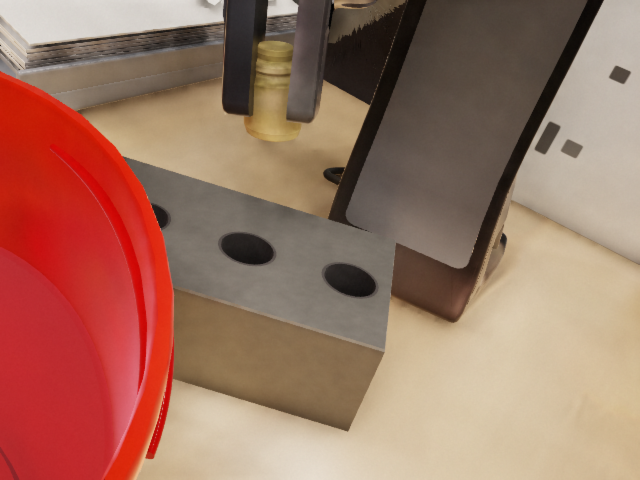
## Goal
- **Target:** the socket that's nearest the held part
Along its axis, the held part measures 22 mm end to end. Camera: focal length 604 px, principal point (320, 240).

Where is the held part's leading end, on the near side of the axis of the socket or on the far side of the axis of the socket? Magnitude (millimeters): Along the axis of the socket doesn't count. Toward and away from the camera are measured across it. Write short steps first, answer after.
Lower end at (272, 132), socket at (247, 248)
Gap along the axis ≈ 35.6 mm
Pushed straight in, it lands at (247, 241)
Its miss has a component of 7.1 px to the far side
Scale that way ≈ 2.14 px/mm
Offset = 7.1 / 2.14 = 3.3 mm
Final answer: 3.3 mm to the far side

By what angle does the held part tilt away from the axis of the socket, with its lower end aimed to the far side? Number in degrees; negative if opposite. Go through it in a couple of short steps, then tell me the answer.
If it were straight, the held part would be seen about 63° from end-on
It's seen about 67° from end-on
Its back end leans 67 - 63 = 4° to the far side, so its lower end points to the near side
Final answer: -4

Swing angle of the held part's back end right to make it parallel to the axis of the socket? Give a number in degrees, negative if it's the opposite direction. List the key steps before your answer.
Lower end at (272, 132)
20 mm back along its center line: (275, 53)
If it were straight, that would be at (289, 57)
The difference has a component of 14.5 px left
At about 4.28 px/mm, that's 14.5 / 4.28 = 3.4 mm
Its back end leans asin(3.4 / 20) = 10° that way, so its lower end points right
Final answer: 10
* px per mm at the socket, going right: 3.5
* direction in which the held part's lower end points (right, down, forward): [-0.08, 0.83, 0.54]
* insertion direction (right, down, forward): [-0.25, 0.78, 0.58]
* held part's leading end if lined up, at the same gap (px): (272, 139)
